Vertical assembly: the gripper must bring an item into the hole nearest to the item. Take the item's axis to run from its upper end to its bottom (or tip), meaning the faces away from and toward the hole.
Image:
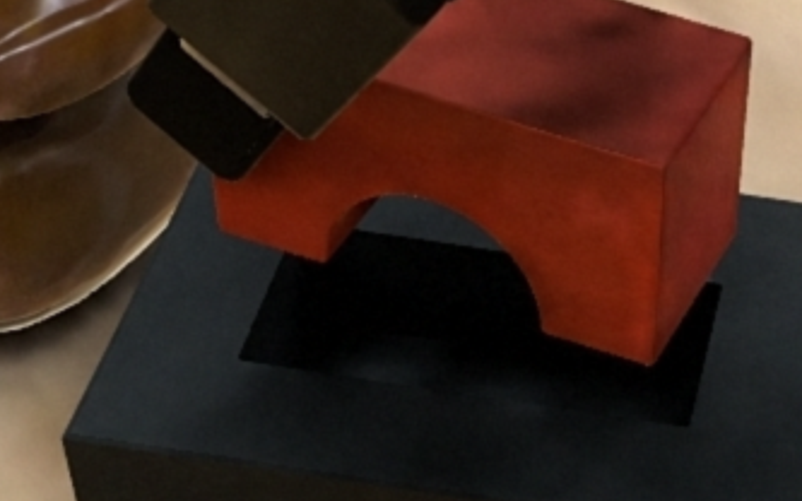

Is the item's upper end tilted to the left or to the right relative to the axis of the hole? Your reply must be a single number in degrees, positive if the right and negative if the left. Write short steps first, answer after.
Bottom at (481, 234)
30 mm back along its center line: (478, 75)
If it were straight, that would be at (475, 76)
The difference has a component of 3.2 px to the right
At about 6.64 px/mm, that's 3.2 / 6.64 = 0.5 mm
Its upper end leans asin(0.5 / 30) = 1° that way, so its bottom points to the left
Final answer: 1
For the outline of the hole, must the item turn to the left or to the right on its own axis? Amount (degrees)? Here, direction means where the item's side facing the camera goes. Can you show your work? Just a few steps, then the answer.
Across its bottom, its midline runs from (272, 169) to (696, 300)
Matched to the hole, that would run from (253, 197) to (709, 270)
So it's rolled about 12° to the left
Final answer: right, 12°
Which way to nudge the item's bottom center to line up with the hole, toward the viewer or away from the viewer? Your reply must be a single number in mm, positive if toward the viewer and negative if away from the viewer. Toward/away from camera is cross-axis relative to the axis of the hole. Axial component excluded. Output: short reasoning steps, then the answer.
Bottom at (481, 234), hole at (487, 320)
Gap along the axis ≈ 20.6 mm
Pushed straight in, it lands at (485, 331)
Its miss has a component of 11.0 px toward the viewer
Scale that way ≈ 3.9 px/mm
Offset = 11.0 / 3.9 = 2.8 mm
Final answer: -2.8
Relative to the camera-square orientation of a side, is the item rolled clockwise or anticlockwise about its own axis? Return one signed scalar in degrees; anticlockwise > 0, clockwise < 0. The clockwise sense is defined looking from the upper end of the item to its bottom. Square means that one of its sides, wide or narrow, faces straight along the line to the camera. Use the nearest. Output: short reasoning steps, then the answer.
Across its bottom, its midline runs from (272, 169) to (696, 300)
Square to the camera, that would run from (244, 230) to (711, 237)
So it's rolled about 25° clockwise
Final answer: -25
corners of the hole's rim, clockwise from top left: (297, 220), (723, 284), (689, 427), (236, 360)
